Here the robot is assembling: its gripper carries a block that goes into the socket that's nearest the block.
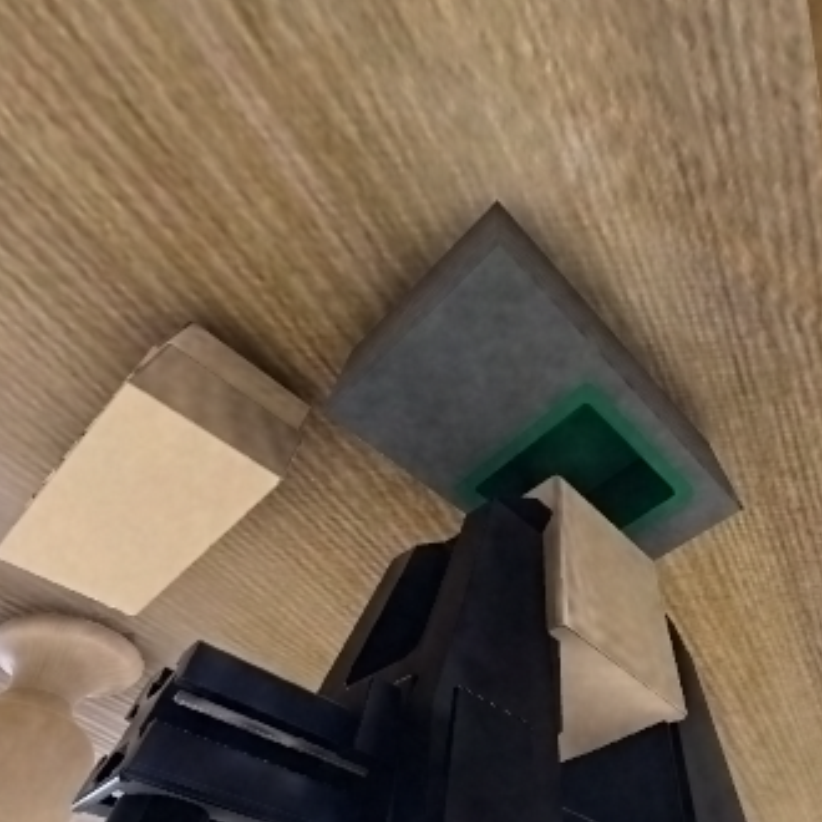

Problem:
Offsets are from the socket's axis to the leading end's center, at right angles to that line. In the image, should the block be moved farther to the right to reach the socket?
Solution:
Yes
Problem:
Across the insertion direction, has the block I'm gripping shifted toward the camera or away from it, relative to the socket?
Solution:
It has shifted away from the camera.
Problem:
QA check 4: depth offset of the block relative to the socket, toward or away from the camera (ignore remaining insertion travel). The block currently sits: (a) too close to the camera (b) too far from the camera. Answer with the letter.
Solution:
b
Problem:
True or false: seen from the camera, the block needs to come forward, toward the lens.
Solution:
True
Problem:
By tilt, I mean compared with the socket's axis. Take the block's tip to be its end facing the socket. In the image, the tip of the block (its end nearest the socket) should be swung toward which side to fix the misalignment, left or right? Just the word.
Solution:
left
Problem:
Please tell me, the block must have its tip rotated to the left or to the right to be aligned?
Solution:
To the left.
